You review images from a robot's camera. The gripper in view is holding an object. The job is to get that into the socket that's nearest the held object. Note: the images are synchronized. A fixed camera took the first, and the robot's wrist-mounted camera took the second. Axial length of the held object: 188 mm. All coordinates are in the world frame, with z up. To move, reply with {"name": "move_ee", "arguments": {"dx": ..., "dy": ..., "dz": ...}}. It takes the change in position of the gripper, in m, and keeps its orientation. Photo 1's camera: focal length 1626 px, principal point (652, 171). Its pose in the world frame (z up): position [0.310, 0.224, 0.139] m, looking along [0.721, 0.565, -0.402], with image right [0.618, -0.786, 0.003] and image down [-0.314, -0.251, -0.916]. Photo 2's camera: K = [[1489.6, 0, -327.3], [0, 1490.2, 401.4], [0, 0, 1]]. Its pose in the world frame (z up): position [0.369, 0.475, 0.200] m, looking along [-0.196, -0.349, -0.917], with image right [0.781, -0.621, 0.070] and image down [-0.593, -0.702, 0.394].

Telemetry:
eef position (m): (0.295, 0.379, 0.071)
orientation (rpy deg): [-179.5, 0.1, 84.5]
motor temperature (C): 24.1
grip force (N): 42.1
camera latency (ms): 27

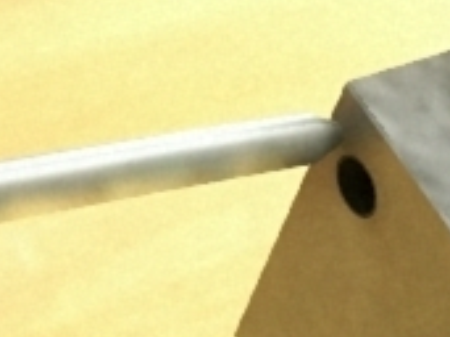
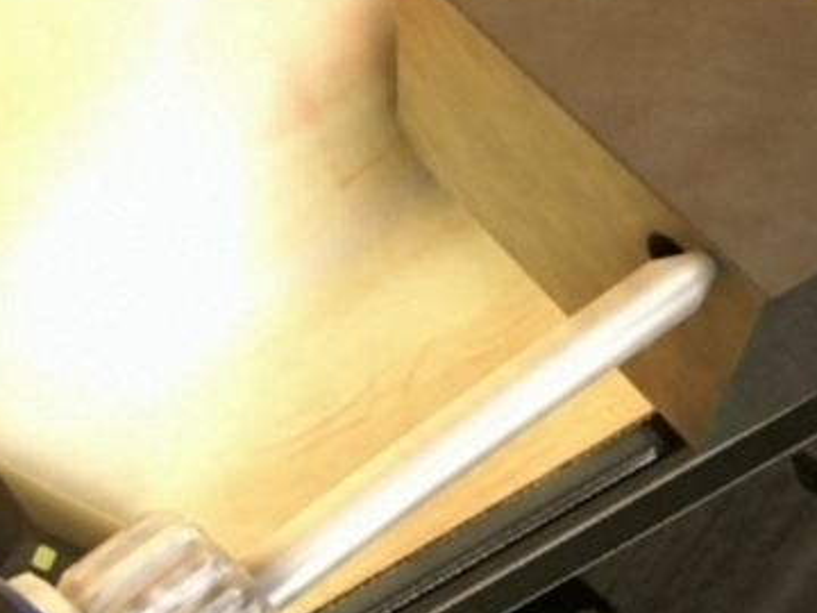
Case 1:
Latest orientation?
[-179.5, 0.1, 84.5]
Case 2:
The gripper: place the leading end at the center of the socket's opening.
{"name": "move_ee", "arguments": {"dx": 0.000, "dy": -0.003, "dz": -0.006}}
